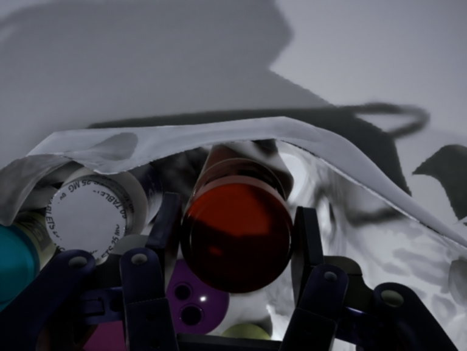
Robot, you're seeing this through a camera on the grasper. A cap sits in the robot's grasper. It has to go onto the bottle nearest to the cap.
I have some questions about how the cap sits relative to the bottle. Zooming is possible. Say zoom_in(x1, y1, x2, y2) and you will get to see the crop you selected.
zoom_in(140, 110, 330, 300)
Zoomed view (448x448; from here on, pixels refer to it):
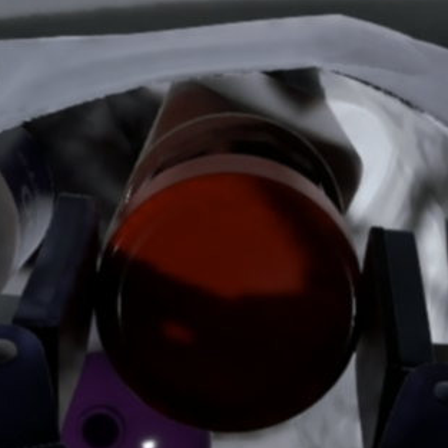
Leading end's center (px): (229, 280)
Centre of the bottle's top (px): (232, 241)
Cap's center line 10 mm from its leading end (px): (229, 299)
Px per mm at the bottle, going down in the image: 5.5
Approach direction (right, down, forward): [0.01, -0.17, 0.99]
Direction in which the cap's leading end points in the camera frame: [0.01, -0.21, 0.98]
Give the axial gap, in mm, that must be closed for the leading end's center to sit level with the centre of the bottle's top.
Can't tell exactly from nearly end-on: probably 3 to 27 mm. A look from the side would settle it.
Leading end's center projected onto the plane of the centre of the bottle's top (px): (229, 261)
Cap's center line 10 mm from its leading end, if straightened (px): (229, 297)
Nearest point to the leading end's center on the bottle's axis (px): (232, 259)
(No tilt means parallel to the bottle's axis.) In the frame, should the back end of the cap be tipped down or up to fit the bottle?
up
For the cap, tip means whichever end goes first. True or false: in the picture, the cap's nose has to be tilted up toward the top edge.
False
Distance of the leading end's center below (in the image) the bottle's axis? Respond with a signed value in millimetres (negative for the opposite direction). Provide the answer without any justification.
4
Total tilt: 2.2°
